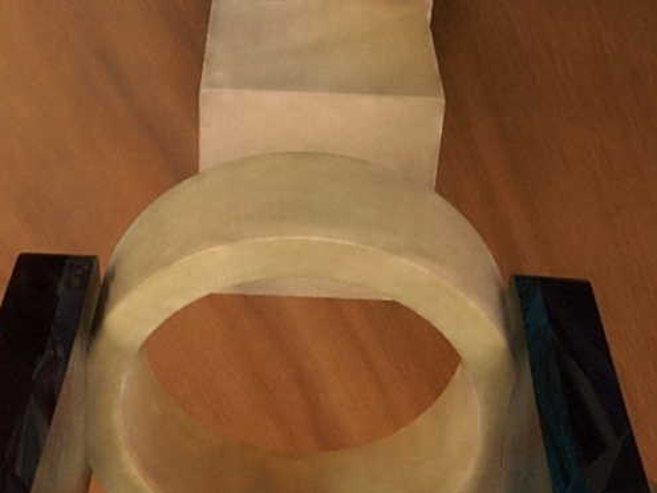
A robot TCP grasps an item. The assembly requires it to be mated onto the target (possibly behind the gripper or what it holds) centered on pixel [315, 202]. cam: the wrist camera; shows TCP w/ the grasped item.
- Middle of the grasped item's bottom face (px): (301, 326)
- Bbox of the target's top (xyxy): [197, 90, 447, 304]
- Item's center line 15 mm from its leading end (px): (298, 426)
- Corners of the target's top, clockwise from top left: (197, 90), (447, 99), (422, 304), (197, 295)
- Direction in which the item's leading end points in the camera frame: [0.06, -0.56, 0.83]
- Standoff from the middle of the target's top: 29 mm
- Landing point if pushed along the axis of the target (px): (301, 180)
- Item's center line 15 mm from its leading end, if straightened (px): (301, 427)
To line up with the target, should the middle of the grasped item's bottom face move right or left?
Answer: Right
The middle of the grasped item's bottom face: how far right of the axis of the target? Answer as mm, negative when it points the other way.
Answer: -2
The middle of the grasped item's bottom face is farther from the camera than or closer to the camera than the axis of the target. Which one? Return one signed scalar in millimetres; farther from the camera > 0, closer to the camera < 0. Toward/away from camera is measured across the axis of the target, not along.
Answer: -3
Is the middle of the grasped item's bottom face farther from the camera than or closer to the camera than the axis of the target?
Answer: Closer
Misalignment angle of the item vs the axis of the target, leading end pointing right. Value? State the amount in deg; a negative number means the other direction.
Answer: 1
